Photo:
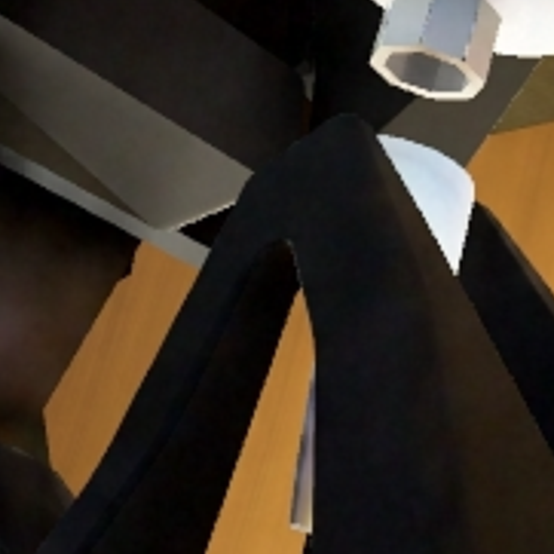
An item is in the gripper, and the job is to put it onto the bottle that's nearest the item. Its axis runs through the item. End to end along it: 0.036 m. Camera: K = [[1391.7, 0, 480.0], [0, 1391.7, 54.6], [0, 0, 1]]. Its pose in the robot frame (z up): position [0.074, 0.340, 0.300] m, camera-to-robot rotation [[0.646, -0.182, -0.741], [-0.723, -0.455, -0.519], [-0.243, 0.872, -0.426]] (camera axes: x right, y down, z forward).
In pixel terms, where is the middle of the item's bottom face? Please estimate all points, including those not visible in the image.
(395, 176)
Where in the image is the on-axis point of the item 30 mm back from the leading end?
(318, 468)
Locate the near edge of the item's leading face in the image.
(405, 139)
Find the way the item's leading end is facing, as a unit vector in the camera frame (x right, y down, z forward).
[0.20, -0.82, 0.53]
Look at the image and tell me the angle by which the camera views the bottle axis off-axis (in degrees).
66°
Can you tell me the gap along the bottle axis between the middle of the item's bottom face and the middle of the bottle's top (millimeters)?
12 mm
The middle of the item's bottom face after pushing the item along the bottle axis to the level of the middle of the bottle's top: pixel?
(425, 75)
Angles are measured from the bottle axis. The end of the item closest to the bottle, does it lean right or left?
It leans left.
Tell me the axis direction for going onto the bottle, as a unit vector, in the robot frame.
[0.00, 0.00, -1.00]
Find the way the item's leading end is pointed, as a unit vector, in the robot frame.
[-0.12, -0.04, -0.99]
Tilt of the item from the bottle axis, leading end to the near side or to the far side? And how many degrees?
far side, 7°
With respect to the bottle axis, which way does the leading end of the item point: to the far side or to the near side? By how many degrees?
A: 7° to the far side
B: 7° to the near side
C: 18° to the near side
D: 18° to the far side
A
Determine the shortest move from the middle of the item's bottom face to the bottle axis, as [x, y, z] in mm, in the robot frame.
[0.5, 0.3, 0.0]
